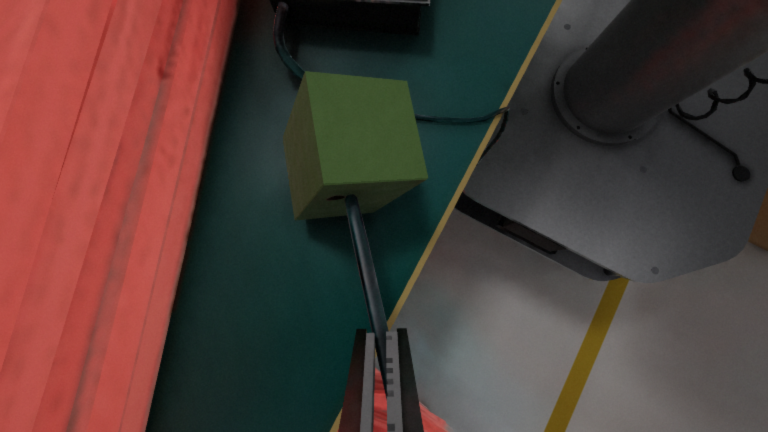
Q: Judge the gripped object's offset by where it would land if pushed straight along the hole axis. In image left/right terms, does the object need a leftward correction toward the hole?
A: Yes

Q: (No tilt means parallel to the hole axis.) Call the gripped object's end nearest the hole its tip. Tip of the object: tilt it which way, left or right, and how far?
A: 2° to the right

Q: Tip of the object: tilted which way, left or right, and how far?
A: 2° to the left

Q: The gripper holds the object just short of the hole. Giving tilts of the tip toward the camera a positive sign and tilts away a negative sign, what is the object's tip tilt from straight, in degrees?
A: -4°

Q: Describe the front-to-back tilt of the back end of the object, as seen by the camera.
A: Leaning toward the camera
